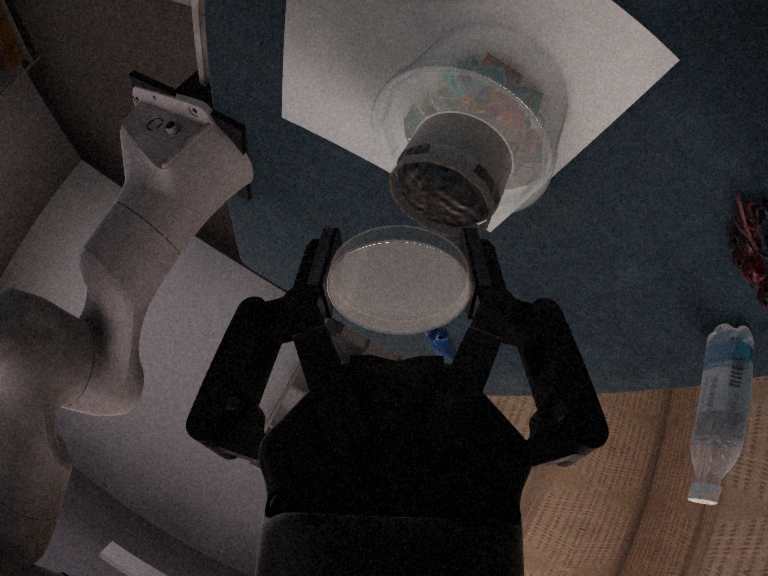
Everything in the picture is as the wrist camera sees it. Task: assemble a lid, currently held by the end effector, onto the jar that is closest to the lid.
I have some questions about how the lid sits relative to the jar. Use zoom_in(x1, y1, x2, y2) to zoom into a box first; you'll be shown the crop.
zoom_in(300, 70, 620, 390)
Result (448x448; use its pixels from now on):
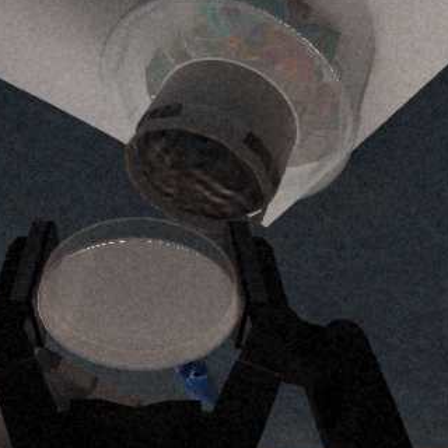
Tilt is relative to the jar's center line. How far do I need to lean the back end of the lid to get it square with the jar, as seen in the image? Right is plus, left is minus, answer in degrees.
-19°
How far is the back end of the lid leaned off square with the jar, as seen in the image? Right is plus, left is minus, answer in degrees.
19°
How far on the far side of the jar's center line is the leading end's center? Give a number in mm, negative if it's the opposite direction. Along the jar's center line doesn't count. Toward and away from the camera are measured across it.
2.1
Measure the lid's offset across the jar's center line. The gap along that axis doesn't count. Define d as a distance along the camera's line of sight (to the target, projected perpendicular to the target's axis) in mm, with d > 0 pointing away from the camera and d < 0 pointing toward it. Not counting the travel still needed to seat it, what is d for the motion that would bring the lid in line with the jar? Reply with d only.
-2.1
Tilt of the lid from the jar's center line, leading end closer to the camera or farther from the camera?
farther
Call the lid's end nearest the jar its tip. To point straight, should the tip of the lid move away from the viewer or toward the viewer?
toward
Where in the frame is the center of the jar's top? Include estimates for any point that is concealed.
(193, 184)
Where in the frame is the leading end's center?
(139, 294)
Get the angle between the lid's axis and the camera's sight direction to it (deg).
47 deg
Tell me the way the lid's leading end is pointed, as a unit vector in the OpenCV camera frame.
[0.05, -0.75, 0.66]
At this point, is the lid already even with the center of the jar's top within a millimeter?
no
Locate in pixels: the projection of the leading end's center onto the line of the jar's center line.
(138, 290)
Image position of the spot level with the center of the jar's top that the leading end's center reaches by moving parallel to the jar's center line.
(193, 188)
